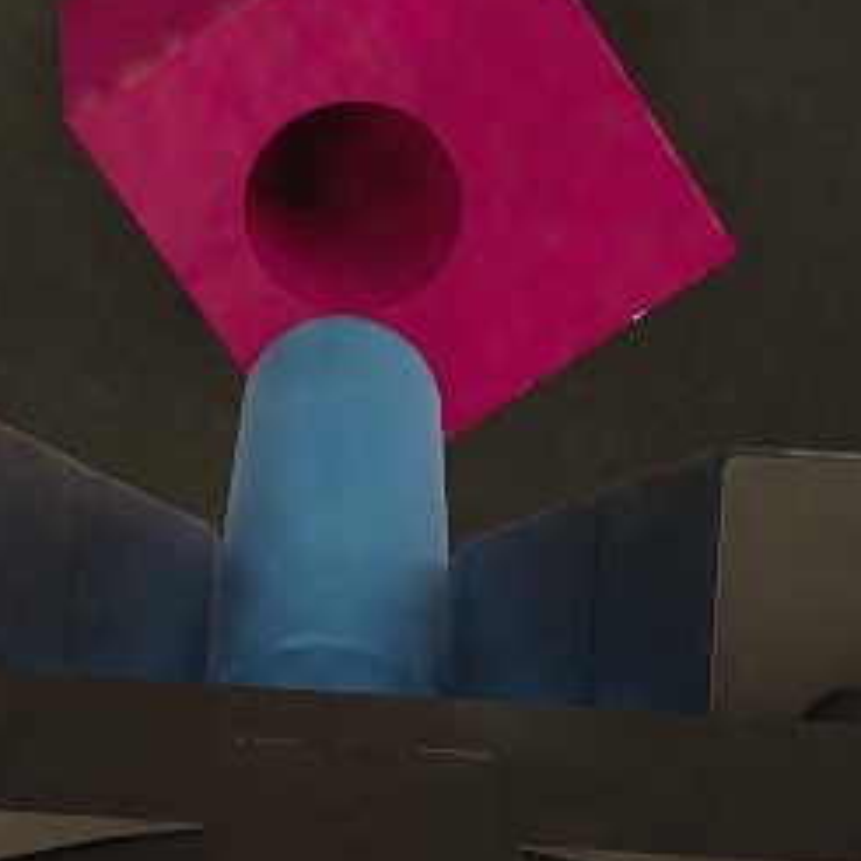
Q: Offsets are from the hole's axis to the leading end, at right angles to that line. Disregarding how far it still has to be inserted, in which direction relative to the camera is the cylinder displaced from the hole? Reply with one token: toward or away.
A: away
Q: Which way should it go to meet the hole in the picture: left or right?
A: Right
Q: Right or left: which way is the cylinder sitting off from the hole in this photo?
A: left
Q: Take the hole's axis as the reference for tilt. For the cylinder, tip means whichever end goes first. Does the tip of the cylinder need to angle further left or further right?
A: Further left
